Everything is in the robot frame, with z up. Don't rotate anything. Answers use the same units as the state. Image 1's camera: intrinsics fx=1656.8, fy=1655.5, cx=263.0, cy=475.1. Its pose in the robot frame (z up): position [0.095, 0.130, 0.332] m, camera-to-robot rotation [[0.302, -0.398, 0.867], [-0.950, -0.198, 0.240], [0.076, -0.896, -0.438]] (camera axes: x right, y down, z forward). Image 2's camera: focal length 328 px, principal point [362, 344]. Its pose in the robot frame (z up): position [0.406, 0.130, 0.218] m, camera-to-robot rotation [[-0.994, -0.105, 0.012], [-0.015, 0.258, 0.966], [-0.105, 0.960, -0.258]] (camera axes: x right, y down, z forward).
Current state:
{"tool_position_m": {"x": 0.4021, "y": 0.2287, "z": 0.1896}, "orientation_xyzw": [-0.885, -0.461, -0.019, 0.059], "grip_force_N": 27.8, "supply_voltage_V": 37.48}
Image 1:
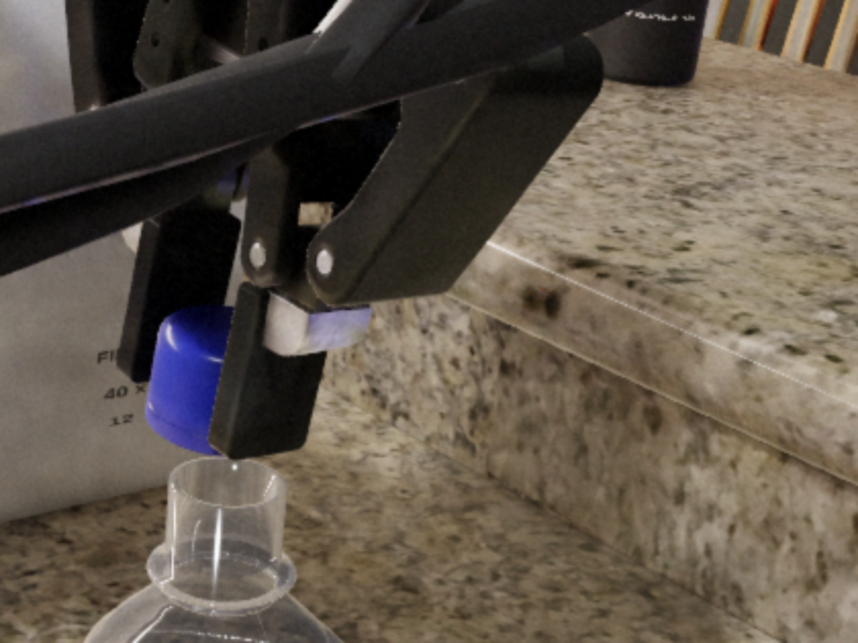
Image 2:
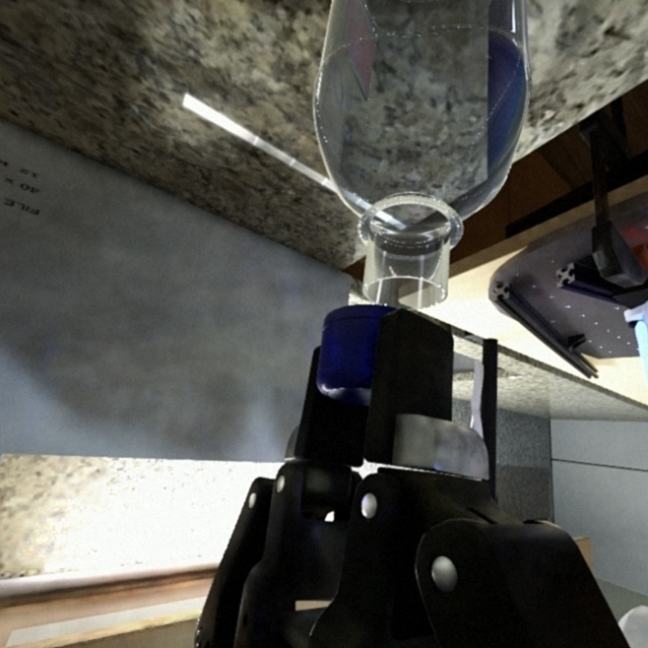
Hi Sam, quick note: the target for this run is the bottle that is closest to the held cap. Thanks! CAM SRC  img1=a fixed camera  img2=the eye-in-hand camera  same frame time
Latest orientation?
[-0.885, -0.461, -0.019, 0.059]
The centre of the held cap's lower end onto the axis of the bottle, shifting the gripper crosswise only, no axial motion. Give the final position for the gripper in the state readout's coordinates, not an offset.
{"x": 0.3939, "y": 0.2223, "z": 0.1896}
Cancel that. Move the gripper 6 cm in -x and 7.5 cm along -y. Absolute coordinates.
{"x": 0.3421, "y": 0.1537, "z": 0.1896}
